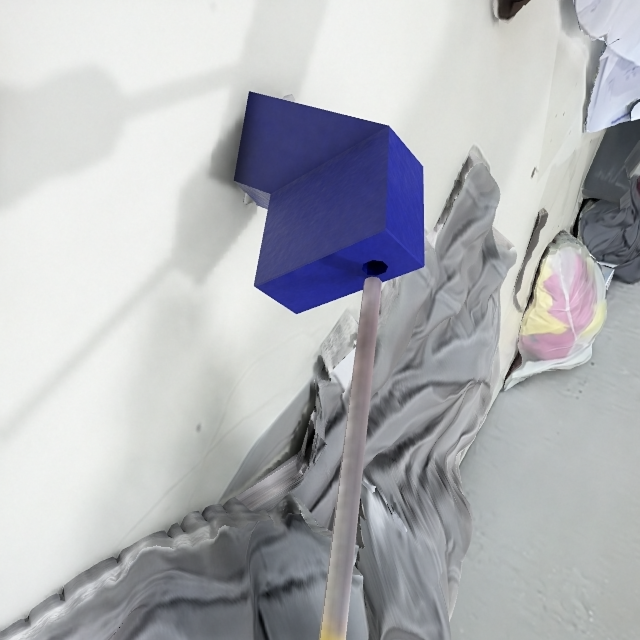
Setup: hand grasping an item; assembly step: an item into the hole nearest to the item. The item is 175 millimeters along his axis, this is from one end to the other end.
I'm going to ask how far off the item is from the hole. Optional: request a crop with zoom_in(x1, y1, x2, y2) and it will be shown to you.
zoom_in(280, 220, 440, 380)
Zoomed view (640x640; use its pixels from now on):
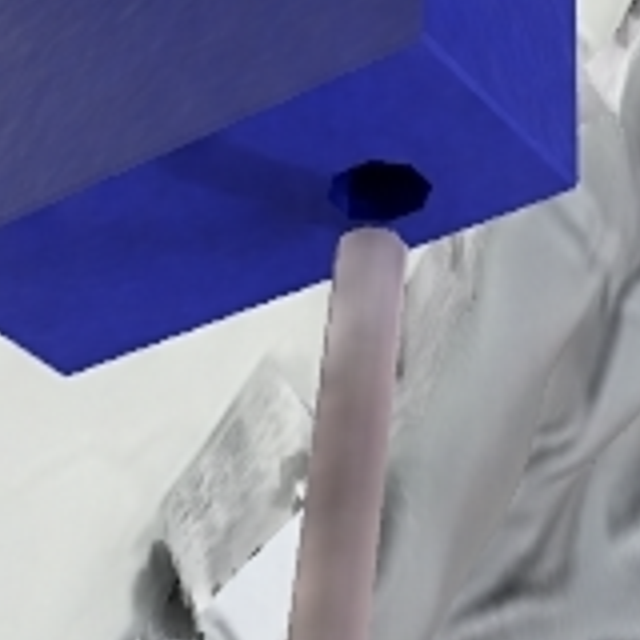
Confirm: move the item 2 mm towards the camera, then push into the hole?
No. Swing the item's rear end 4° right and 5° away from the camera, pivoting on its leading end. Then make that move, and push it straight in.
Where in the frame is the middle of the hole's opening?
[378, 192]
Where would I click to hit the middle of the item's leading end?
[371, 249]
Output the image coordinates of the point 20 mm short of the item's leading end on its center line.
[337, 508]
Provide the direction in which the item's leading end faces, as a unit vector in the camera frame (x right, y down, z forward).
[0.16, -0.81, 0.56]
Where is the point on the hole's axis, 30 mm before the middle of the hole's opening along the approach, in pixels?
[359, 613]
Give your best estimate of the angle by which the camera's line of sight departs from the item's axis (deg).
51°
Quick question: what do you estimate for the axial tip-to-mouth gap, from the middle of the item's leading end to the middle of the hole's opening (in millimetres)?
3 mm
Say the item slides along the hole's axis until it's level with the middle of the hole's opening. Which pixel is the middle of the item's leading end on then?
[373, 212]
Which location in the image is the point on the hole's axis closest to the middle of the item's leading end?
[377, 229]
